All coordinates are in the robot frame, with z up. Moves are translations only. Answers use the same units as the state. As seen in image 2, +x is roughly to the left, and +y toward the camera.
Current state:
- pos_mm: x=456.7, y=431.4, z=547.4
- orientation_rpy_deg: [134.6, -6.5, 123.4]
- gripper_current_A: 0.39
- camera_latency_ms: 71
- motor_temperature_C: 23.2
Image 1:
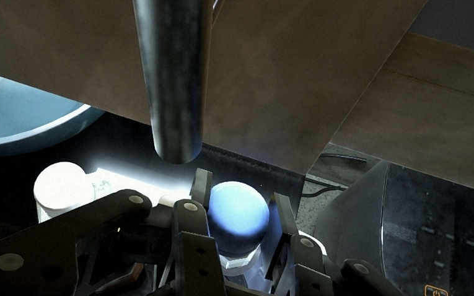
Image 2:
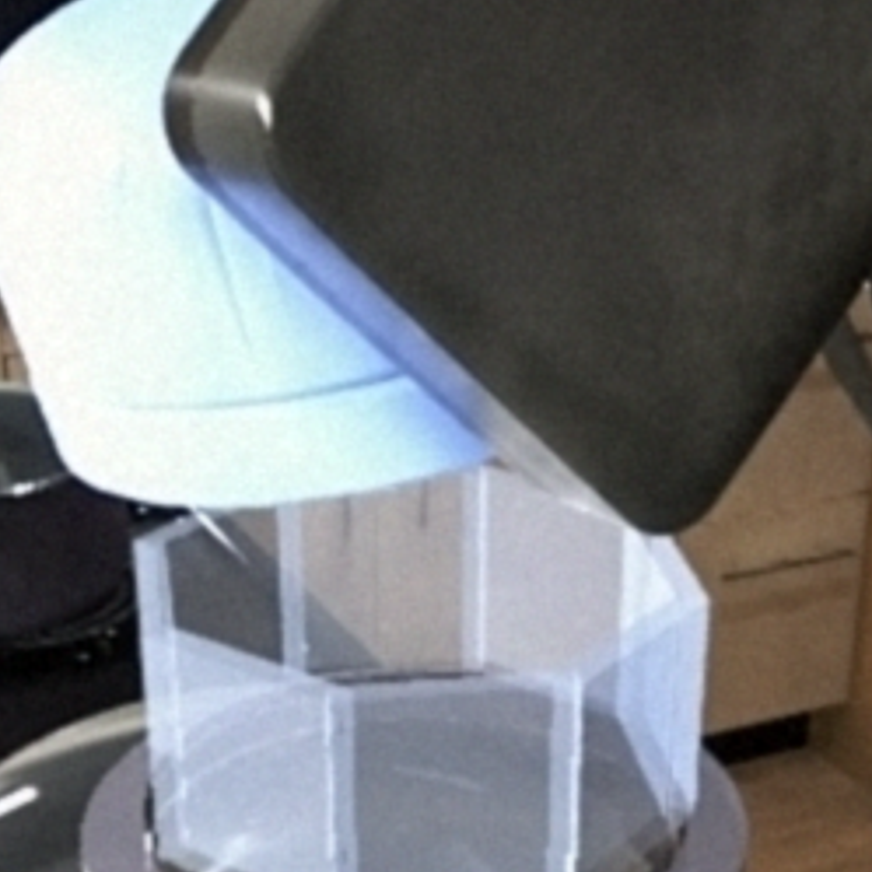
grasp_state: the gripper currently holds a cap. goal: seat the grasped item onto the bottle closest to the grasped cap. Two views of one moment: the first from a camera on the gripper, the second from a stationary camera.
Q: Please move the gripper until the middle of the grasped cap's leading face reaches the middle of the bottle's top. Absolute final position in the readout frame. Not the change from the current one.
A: x=457.9, y=428.0, z=534.9
